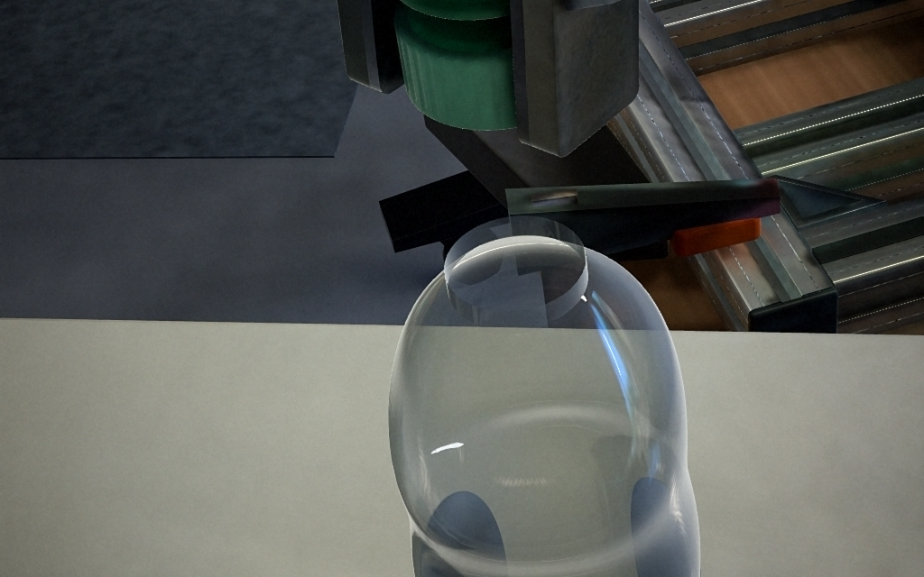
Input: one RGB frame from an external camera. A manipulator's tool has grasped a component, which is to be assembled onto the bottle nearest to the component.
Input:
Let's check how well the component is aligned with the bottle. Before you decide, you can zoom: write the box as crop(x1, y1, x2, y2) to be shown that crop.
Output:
crop(310, 0, 840, 530)
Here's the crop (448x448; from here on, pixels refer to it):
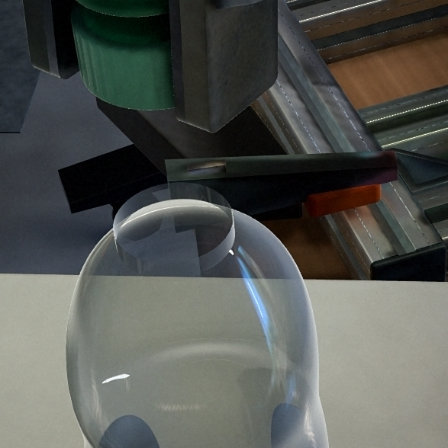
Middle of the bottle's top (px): (175, 237)
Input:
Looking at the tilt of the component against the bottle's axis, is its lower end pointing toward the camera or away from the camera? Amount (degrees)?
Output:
0°
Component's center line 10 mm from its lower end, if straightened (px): (155, 13)
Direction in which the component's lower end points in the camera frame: [0.14, 0.73, 0.67]
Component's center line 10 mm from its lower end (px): (155, 13)
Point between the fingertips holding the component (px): (151, 79)
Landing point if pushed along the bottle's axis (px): (183, 216)
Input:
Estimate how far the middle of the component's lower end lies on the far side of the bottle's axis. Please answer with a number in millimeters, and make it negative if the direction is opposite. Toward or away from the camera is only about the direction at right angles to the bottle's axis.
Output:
5.9
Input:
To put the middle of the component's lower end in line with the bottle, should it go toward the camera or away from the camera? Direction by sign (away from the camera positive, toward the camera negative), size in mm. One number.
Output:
-5.9
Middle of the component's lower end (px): (161, 59)
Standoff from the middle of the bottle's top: 37.8 mm
